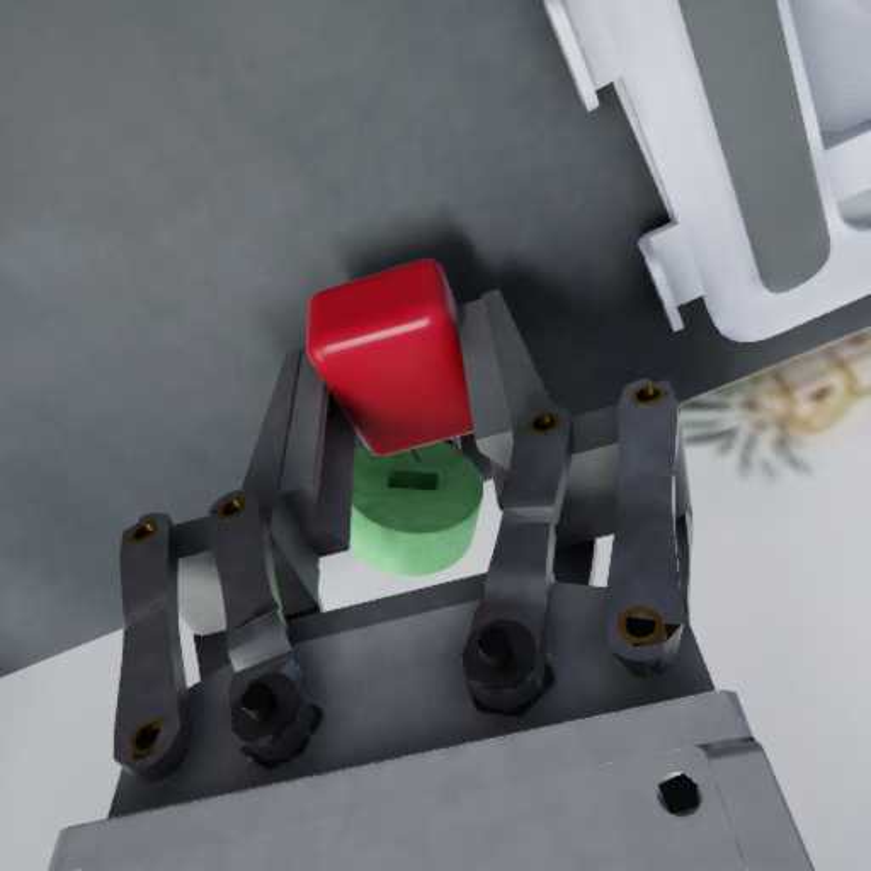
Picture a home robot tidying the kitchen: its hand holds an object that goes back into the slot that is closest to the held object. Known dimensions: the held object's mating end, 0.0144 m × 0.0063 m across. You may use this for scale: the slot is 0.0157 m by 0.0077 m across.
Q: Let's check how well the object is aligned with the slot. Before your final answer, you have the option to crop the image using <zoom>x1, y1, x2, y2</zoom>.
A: <zoom>290, 280, 540, 530</zoom>
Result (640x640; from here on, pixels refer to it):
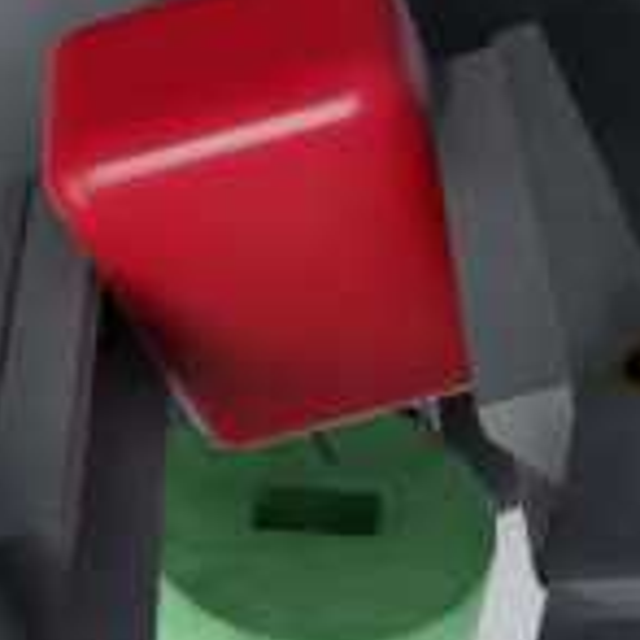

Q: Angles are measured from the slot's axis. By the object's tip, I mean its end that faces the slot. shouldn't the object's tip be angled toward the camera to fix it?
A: yes

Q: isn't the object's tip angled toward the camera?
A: no

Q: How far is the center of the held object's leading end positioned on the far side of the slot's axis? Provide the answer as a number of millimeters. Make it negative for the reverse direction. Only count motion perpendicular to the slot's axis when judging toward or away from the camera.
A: +3

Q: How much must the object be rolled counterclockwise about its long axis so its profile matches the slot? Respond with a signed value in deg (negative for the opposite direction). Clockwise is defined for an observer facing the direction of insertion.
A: -3.1

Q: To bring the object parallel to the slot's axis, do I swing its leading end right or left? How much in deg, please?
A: Left, 22.4°

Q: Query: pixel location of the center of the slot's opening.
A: (317, 510)

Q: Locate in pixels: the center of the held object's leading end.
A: (382, 433)

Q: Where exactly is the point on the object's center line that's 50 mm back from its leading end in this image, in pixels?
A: (238, 151)

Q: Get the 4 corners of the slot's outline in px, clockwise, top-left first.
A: (254, 484), (380, 493), (382, 538), (252, 528)

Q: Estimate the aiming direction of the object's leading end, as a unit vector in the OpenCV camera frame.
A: [0.29, 0.57, 0.77]

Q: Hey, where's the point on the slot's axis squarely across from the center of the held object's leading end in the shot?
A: (327, 443)

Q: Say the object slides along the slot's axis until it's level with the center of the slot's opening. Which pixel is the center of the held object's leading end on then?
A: (371, 500)

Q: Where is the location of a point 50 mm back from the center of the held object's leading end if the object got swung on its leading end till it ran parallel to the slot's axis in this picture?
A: (444, 72)

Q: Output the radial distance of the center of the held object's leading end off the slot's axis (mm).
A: 7 mm
